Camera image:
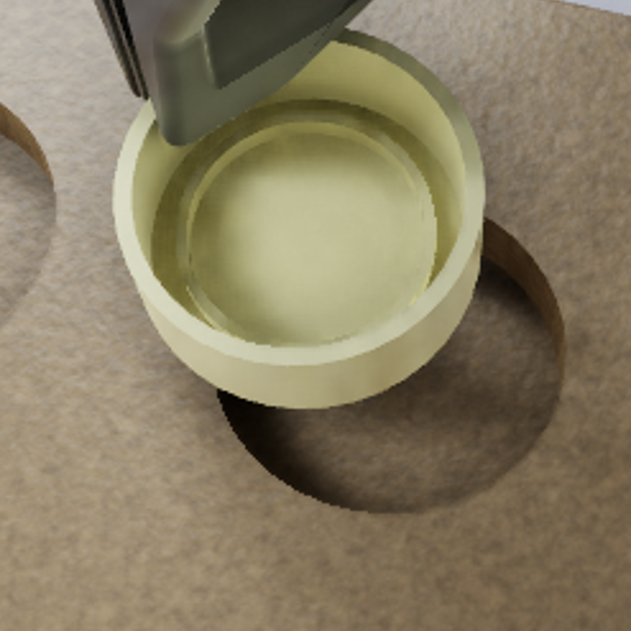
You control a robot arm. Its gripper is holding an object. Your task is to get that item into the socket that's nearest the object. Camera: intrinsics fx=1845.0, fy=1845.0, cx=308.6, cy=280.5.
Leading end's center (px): (308, 246)
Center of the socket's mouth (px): (387, 344)
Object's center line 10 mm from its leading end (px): (300, 202)
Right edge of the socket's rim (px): (565, 337)
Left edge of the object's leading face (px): (136, 255)
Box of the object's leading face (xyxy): [137, 92, 480, 411]
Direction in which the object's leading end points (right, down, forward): [0.07, 0.35, 0.93]
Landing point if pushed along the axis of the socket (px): (311, 290)
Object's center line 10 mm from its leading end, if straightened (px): (303, 191)
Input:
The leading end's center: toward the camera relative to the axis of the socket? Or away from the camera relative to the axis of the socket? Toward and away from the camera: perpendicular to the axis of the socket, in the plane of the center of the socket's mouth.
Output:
Away
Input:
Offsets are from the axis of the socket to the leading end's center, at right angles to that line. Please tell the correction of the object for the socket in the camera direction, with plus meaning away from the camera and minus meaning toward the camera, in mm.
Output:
-5.9 mm
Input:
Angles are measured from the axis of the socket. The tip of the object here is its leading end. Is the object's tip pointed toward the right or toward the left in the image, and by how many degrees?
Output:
Toward the right, 2°
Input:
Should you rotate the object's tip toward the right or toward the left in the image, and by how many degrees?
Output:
Toward the left, 2°
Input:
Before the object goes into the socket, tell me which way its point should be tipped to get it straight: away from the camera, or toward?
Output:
Toward
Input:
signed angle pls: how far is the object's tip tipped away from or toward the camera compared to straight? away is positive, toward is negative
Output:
+6°
